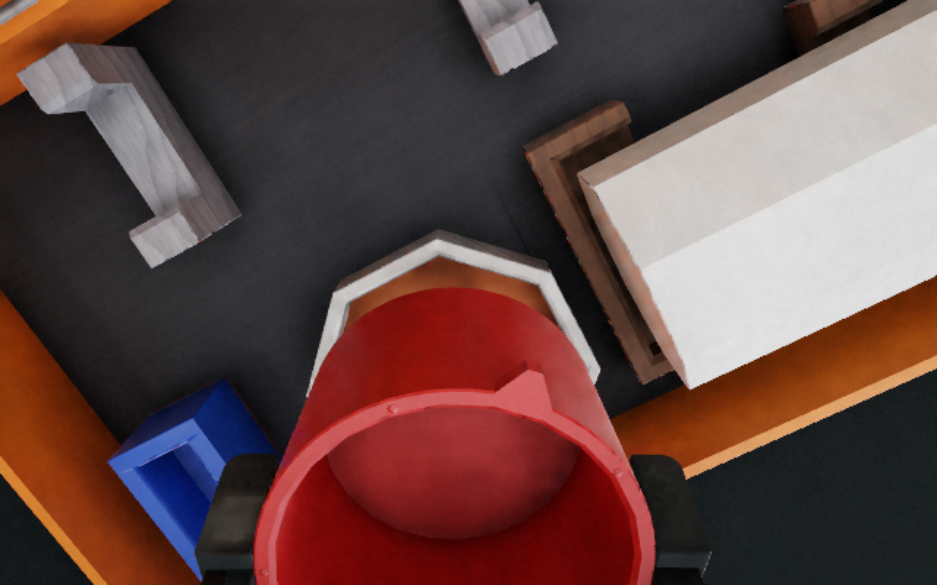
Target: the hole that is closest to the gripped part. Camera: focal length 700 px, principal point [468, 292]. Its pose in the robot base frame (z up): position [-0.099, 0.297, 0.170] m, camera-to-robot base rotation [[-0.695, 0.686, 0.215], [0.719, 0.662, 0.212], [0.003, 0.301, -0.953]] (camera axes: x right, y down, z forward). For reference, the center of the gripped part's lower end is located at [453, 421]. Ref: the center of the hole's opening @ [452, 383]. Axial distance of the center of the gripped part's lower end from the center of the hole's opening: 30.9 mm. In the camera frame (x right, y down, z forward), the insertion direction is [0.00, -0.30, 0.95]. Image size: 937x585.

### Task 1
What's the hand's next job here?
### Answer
Move the gripped part 6.3 mm away from the viewer. Then push it straight in.
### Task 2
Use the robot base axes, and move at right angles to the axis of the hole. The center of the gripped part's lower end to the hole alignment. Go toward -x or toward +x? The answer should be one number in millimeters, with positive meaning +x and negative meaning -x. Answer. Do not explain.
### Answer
5.0
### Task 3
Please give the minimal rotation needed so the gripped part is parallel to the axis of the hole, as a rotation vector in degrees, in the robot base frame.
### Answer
[2, 0, 0]
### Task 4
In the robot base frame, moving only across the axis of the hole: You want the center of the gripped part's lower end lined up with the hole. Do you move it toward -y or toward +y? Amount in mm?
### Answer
+y, 3.9 mm
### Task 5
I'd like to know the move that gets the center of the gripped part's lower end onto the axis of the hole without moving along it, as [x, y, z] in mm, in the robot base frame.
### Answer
[5.0, 3.9, 0.0]
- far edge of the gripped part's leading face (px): [448, 540]
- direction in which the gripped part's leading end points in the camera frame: [-0.03, -0.32, 0.95]
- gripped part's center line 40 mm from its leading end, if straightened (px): [448, 556]
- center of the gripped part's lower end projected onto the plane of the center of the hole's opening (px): [455, 359]
